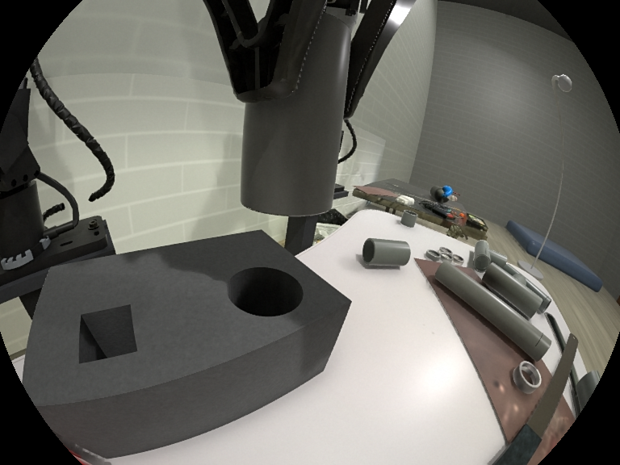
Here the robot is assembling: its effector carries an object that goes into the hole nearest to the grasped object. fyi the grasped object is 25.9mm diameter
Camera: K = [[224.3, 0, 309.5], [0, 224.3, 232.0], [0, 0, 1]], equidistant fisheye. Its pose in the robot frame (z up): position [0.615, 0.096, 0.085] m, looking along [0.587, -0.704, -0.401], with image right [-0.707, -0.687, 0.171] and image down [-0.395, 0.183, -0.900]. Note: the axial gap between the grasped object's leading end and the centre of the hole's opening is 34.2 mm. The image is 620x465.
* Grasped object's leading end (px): (286, 202)
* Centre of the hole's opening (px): (265, 288)
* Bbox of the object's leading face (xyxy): [240, 191, 331, 217]
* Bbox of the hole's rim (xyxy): [226, 267, 303, 316]
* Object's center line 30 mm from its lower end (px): (295, 95)
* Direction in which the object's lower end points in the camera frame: [-0.10, 0.92, 0.38]
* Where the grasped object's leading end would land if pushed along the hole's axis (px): (274, 295)
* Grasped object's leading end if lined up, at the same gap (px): (274, 197)
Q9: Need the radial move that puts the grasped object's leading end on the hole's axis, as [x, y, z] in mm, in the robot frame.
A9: [4.6, 0.7, 0.0]
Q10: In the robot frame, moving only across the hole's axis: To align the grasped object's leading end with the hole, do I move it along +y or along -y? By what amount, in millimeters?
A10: +y, 0.7 mm
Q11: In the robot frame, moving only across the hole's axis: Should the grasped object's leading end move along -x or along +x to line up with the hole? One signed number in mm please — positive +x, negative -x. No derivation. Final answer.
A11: 4.6
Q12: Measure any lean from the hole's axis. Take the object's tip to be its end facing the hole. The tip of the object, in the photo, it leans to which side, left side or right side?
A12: right
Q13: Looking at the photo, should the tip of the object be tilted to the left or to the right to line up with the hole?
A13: To the left.
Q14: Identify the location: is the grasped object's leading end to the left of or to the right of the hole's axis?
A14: Right
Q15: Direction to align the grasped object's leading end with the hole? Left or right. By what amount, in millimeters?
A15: Left, 3.6 mm
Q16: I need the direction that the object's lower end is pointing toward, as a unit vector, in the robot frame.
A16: [-0.07, -0.03, -1.00]
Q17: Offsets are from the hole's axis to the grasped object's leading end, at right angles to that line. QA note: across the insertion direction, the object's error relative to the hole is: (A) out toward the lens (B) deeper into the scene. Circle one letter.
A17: A
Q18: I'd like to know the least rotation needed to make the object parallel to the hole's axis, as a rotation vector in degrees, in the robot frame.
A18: [2, -4, 0]
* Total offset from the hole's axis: 4.7 mm
